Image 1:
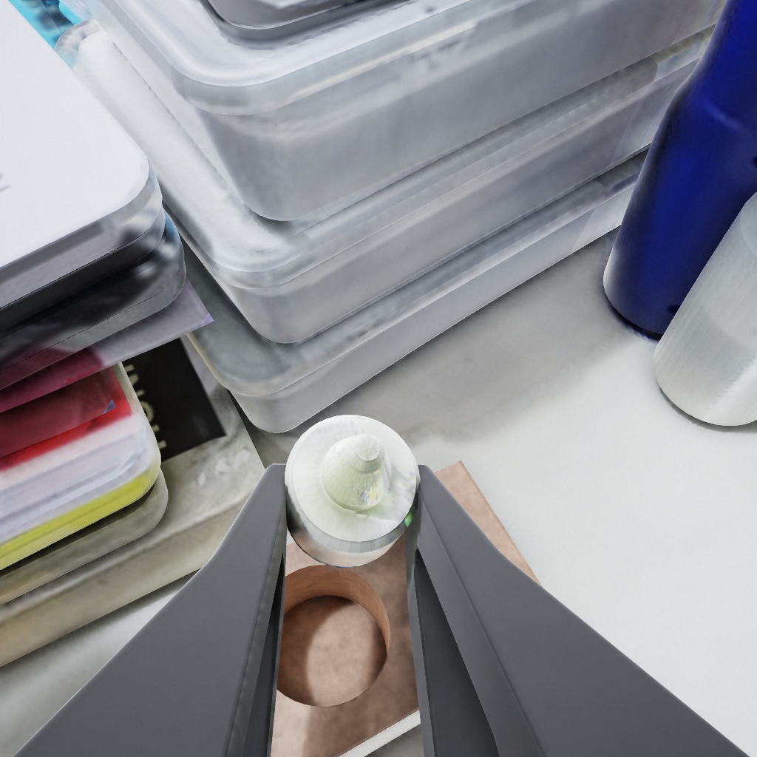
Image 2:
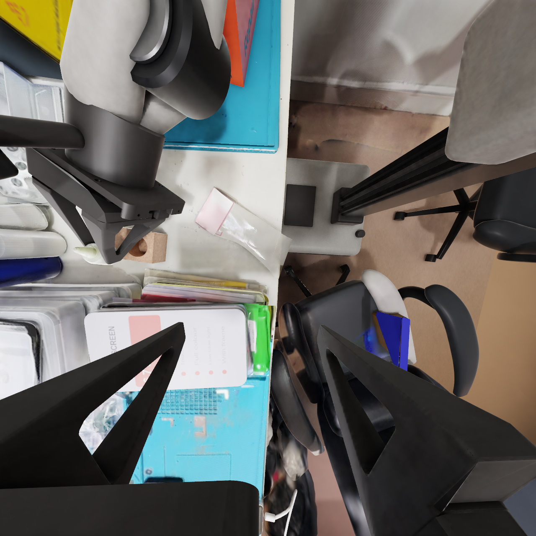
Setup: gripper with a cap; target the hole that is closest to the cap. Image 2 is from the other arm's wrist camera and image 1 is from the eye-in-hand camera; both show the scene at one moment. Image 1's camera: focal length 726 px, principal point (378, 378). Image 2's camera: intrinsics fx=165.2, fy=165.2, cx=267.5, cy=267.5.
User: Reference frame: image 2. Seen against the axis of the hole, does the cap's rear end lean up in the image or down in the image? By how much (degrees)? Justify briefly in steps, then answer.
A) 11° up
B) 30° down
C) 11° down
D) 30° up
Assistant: Leading end at (110, 255)
30 mm back along its center line: (84, 251)
If it were straight, that would be at (83, 257)
The difference has a component of 5.6 px up in the image
At about 1.0 px/mm, that's 5.6 / 1.0 = 5.6 mm
Its rear end leans asin(5.6 / 30) = 11° that way, so its leading end points down in the image
=> A
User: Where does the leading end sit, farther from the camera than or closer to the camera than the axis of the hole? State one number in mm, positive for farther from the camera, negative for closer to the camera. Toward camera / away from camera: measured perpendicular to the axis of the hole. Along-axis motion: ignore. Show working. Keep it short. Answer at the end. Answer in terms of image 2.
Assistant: Image 2: leading end at (110, 255), hole at (136, 246)
Image 1: leading end at (343, 506), hole at (322, 632)
Let g be the gap along the axis, d the offset away from image 2's camera, and s the offset downward in image 2
s ≈ 10.5 mm
In image 2 it looks 25.8 mm out along the axis: 0.58 g + 0.82 d - 0.03 s = 25.8
In image 1 it looks 8.6 mm across the axis (right is positive): 0.91 d - 0.42 s = 8.6
Solving: g = 24.8 mm, d = 14.3 mm
=> 14.3
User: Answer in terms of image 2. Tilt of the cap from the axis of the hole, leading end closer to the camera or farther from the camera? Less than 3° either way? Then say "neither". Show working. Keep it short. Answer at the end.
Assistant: Leading end at (110, 255)
30 mm back along its center line: (84, 251)
If it were straight, that would be at (83, 257)
The difference has a component of 0.9 px closer to the camera
At about 1.03 px/mm, that's 0.9 / 1.03 = 0.9 mm
Its rear end leans asin(0.9 / 30) = 2° that way, so its leading end points farther from the camera
=> neither
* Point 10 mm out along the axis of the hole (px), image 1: (319, 620)
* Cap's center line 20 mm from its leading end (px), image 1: (351, 479)
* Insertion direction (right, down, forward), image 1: [-0.02, 0.53, 0.85]
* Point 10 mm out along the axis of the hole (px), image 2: (130, 246)
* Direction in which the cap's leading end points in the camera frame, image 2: [-0.07, 0.06, 1.00]
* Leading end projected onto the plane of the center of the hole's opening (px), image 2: (126, 254)
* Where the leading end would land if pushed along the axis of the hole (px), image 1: (345, 550)
